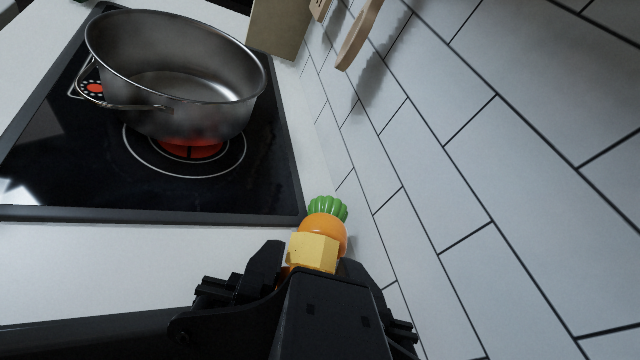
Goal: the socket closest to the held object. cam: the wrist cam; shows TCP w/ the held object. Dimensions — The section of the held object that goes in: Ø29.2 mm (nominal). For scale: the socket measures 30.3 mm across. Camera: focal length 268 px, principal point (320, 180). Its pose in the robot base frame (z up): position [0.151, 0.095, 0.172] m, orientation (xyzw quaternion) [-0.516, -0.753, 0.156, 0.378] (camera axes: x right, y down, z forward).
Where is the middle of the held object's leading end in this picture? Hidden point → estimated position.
(315, 239)
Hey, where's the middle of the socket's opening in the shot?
(319, 249)
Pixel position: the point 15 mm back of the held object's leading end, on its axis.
(310, 263)
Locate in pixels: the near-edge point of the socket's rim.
(322, 237)
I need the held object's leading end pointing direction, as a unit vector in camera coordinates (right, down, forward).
[0.20, -0.89, 0.41]
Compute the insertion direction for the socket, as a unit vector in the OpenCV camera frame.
[0.19, -0.67, 0.72]
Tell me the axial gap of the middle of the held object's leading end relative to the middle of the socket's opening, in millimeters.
6 mm
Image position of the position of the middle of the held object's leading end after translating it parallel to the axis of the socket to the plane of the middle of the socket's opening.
(317, 231)
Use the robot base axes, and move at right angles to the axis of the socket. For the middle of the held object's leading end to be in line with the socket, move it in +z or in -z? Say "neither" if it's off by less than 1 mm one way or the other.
-z
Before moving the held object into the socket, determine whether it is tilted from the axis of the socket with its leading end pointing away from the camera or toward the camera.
toward
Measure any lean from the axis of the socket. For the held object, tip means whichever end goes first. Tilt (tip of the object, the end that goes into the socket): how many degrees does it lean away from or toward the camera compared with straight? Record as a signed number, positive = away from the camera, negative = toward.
-21.6°
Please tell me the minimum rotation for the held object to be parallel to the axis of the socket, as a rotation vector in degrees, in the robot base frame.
[0, -20, -8]
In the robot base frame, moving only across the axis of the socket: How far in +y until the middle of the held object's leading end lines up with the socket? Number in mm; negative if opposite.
+9
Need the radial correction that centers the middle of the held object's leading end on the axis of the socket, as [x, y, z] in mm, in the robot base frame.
[-0.4, 9.5, -19.0]
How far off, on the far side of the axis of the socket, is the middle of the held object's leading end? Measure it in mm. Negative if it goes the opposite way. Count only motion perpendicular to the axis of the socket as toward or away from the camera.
-21
